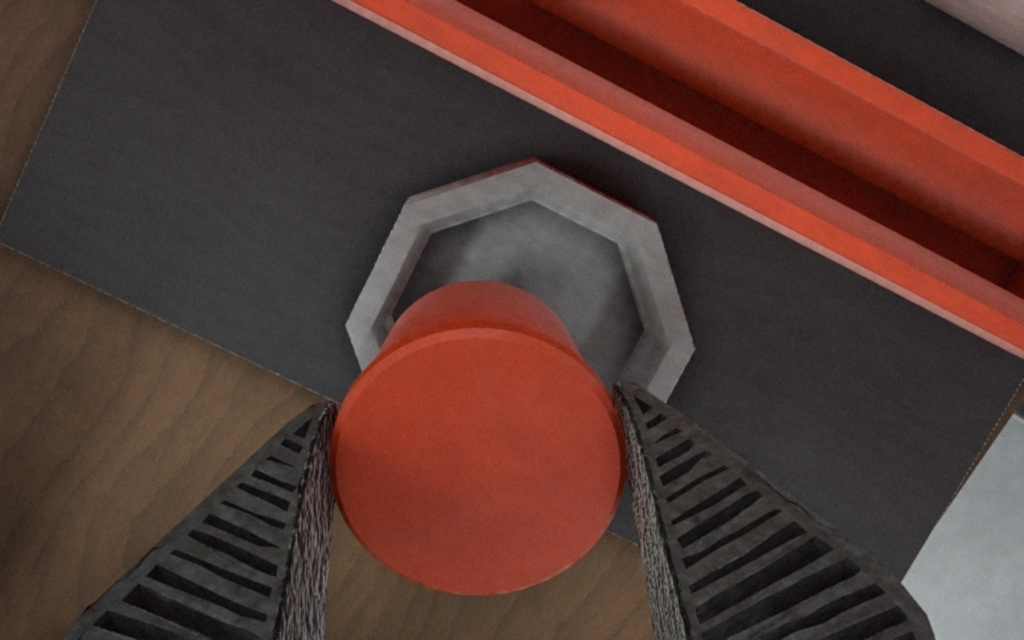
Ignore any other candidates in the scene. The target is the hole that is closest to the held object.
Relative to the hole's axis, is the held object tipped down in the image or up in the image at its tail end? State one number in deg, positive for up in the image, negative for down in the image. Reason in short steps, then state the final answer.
Leading end at (479, 374)
30 mm back along its center line: (478, 457)
If it were straight, that would be at (480, 426)
The difference has a component of 31.4 px down in the image
At about 7.04 px/mm, that's 31.4 / 7.04 = 4.5 mm
Its tail end leans asin(4.5 / 30) = 9° that way, so its leading end points up in the image
=> -9
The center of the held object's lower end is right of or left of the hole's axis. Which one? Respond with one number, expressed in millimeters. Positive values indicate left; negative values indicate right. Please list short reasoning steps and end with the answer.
Leading end at (479, 374), hole at (520, 337)
Gap along the axis ≈ 5.7 mm
Pushed straight in, it lands at (479, 366)
Its miss has a component of 41.4 px left
Scale that way ≈ 6.0 px/mm
Offset = 41.4 / 6.0 = 6.9 mm
=> 6.9
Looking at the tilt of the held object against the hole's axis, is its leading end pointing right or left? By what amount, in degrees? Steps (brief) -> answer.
Leading end at (479, 374)
30 mm back along its center line: (478, 457)
If it were straight, that would be at (480, 426)
The difference has a component of 2.2 px left
At about 7.33 px/mm, that's 2.2 / 7.33 = 0.3 mm
Its tail end leans asin(0.3 / 30) = 1° that way, so its leading end points right
=> right, 1°
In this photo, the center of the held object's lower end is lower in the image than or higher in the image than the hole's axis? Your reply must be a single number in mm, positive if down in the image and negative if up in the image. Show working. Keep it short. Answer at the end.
Leading end at (479, 374), hole at (520, 337)
Gap along the axis ≈ 5.7 mm
Pushed straight in, it lands at (479, 366)
Its miss has a component of 28.5 px down in the image
Scale that way ≈ 5.86 px/mm
Offset = 28.5 / 5.86 = 4.9 mm
=> 4.9
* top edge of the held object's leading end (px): (478, 279)
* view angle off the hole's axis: 12°
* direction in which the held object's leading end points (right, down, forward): [-0.02, -0.34, 0.94]
